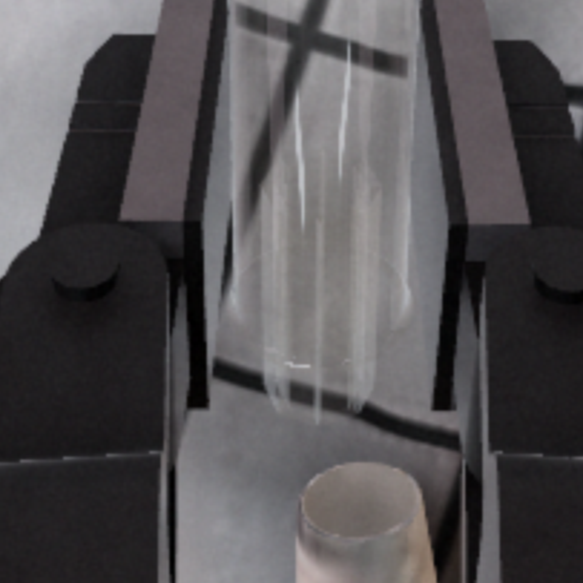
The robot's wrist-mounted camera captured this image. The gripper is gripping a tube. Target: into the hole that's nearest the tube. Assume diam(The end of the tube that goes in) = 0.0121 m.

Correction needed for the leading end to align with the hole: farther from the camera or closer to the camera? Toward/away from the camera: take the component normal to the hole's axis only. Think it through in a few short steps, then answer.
Leading end at [319, 383], hole at [359, 498]
Gap along the axis ≈ 14.2 mm
Pushed straight in, it lands at [328, 486]
Its miss has a component of 15.8 px farther from the camera
Scale that way ≈ 5.44 px/mm
Offset = 15.8 / 5.44 = 2.9 mm
So: Closer

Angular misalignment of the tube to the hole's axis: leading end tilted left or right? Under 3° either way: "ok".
Left

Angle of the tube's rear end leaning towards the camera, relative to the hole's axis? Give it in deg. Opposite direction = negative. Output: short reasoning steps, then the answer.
If it were straight, the tube would be seen about 57° from end-on
It's seen about 44° from end-on
Its rear end leans 57 - 44 = 13° closer to the camera, so its leading end points farther from the camera
So: 13

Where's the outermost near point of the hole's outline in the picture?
[363, 537]

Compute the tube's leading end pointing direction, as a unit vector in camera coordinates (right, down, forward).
[-0.03, 0.88, 0.48]

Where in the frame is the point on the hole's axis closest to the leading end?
[351, 394]
